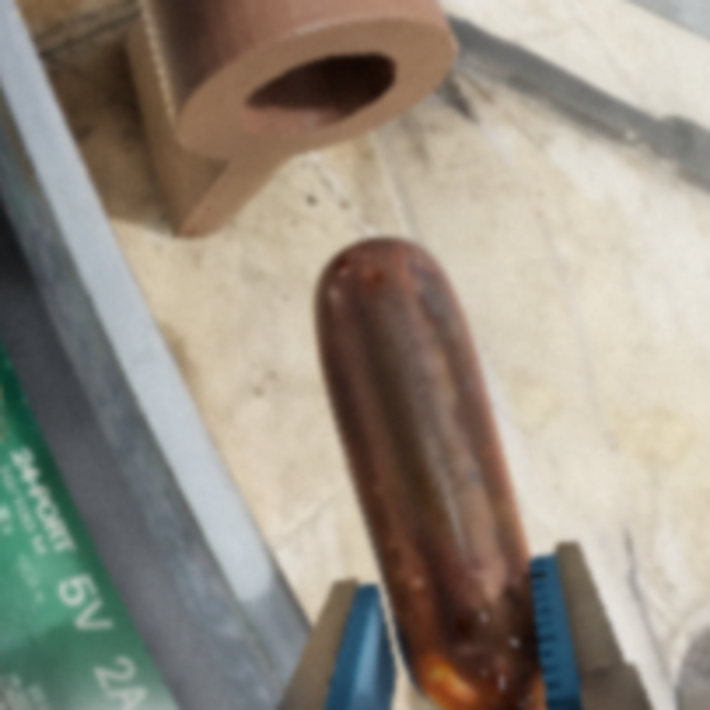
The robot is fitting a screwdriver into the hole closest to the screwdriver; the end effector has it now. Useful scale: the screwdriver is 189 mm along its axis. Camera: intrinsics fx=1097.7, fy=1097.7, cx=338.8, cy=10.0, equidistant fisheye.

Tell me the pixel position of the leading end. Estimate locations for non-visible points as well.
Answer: (366, 251)
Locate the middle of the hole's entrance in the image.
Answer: (318, 96)
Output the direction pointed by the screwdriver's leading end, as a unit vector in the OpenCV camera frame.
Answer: [-0.22, -0.74, 0.64]
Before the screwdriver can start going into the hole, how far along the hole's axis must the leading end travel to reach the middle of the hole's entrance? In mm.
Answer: 27.2 mm
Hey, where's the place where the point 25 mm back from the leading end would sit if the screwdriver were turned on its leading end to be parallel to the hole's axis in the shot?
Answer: (413, 391)
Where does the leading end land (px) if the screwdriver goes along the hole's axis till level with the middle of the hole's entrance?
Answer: (319, 108)
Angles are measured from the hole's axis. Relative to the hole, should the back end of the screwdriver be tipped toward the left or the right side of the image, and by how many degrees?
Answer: Toward the right side, 3 degrees
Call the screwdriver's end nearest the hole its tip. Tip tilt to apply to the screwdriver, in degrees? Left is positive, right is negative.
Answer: +3°
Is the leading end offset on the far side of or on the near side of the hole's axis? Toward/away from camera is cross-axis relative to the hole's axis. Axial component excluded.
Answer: Far side
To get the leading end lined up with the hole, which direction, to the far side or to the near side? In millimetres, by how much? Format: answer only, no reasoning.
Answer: 5.2 mm to the near side
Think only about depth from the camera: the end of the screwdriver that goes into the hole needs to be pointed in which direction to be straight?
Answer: Toward the camera
